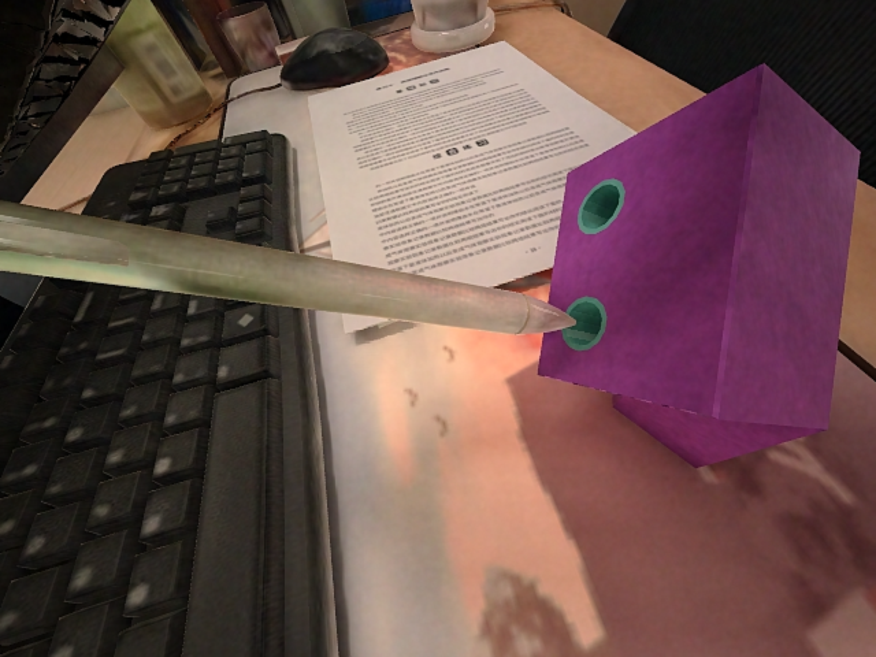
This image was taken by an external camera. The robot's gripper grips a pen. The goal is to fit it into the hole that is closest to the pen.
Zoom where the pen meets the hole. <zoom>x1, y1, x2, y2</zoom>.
<zoom>420, 220, 620, 420</zoom>
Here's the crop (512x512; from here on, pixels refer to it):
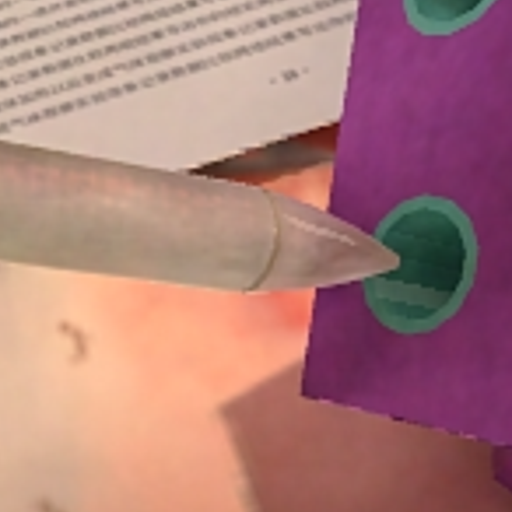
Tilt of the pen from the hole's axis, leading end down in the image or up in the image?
Up
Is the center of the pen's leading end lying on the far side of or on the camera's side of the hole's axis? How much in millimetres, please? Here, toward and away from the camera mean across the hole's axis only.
Far side, 0.1 mm
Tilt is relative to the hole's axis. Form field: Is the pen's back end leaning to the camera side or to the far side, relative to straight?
The back end leans 2° to the far side.
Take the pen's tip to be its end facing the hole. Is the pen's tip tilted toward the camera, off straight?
Yes.
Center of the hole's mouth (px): (415, 264)
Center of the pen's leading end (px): (394, 261)
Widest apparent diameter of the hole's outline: 115 px
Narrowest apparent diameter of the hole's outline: 90 px
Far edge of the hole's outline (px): (373, 255)
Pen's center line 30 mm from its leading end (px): (127, 221)
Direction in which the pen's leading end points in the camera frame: [0.93, 0.11, 0.34]
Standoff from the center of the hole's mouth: 2.6 mm
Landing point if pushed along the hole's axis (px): (414, 266)
